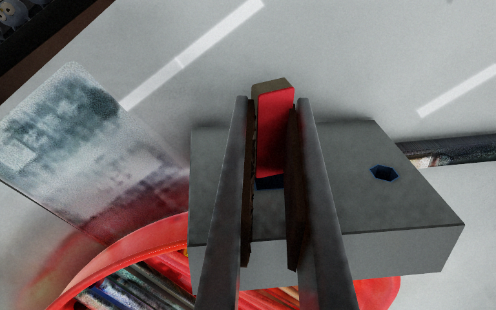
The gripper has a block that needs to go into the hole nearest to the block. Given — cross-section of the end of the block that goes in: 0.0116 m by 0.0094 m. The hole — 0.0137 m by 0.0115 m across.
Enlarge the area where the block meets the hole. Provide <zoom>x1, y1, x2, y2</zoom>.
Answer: <zoom>210, 40, 390, 220</zoom>
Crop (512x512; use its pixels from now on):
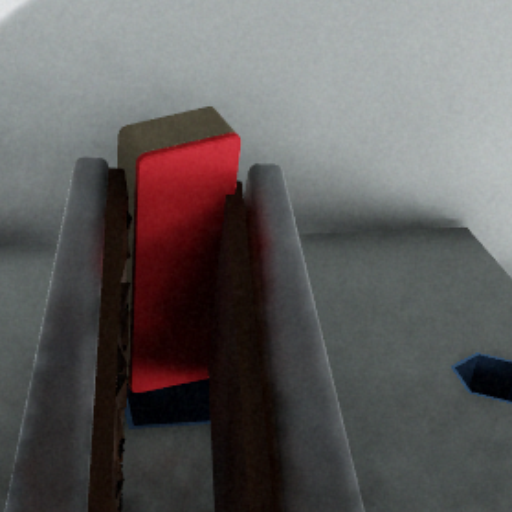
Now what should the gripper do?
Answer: Turn the block 7 degrees clockwise, as seen from its rear end. Move the block 2.1 mm to the right and 5.2 mm away from the viewer. Then push it straight in.
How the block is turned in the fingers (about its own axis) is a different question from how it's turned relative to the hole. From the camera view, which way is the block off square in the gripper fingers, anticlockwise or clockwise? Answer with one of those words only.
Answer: anticlockwise
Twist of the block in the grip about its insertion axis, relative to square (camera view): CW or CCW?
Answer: CCW
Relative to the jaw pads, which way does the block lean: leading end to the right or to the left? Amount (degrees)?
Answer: Right, 1 degree
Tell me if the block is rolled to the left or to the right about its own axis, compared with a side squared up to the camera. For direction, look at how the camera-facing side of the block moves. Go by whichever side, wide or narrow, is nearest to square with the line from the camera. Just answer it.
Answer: Right
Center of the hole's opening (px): (175, 396)
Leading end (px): (161, 368)
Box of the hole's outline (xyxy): [122, 369, 231, 425]
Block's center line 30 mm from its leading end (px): (173, 158)
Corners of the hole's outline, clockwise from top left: (122, 374), (214, 369), (231, 419), (133, 425)
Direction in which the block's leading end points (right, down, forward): [-0.01, 0.83, 0.56]
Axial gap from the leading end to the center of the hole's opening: 8.7 mm
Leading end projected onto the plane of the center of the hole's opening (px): (158, 418)
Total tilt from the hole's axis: 1 degree
